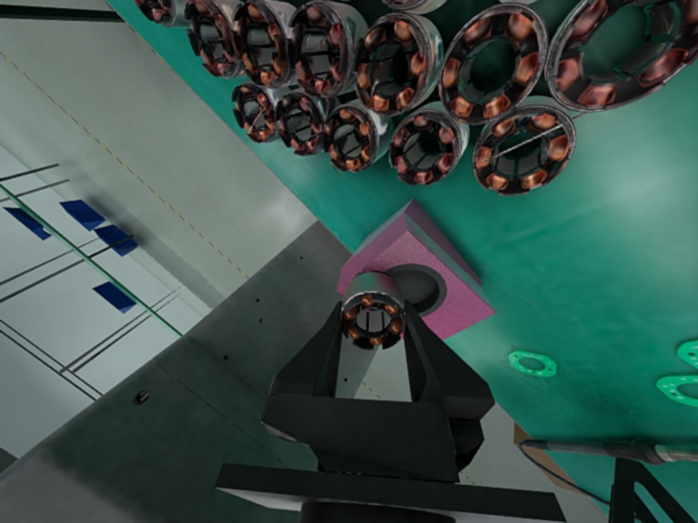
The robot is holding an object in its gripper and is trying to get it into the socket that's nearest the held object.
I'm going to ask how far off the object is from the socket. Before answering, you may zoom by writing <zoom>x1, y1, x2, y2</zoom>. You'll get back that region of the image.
<zoom>250, 200, 470, 420</zoom>
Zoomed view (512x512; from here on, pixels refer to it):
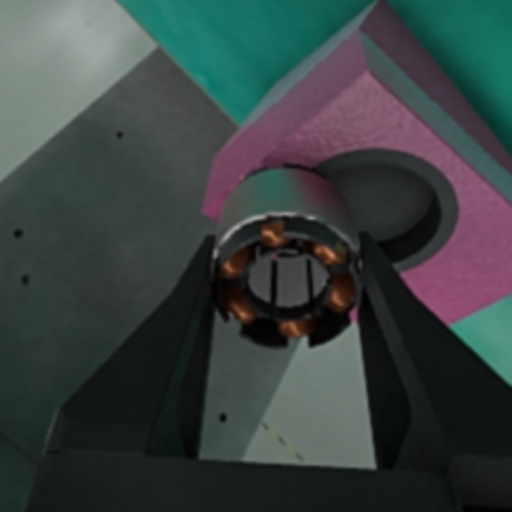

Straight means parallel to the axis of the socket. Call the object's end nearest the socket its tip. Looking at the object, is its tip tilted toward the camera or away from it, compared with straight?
away

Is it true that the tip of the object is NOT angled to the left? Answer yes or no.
no

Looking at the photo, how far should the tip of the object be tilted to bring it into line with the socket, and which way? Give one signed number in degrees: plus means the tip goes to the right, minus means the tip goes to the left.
1.9°

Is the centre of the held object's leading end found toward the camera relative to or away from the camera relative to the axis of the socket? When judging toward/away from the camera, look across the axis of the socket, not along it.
Toward

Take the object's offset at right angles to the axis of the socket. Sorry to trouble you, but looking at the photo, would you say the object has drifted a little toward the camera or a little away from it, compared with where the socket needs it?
toward

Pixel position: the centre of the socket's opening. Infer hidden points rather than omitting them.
(369, 218)

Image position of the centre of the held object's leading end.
(286, 216)

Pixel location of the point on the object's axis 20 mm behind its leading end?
(286, 249)

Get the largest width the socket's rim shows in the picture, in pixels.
141

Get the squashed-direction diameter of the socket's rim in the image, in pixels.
105

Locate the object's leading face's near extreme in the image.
(279, 163)

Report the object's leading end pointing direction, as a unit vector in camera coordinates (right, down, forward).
[0.10, -0.40, 0.91]

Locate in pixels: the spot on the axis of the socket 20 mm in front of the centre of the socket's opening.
(376, 259)

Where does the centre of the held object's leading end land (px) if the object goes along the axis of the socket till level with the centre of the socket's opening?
(286, 203)

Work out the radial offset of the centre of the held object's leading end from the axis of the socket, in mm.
29.8
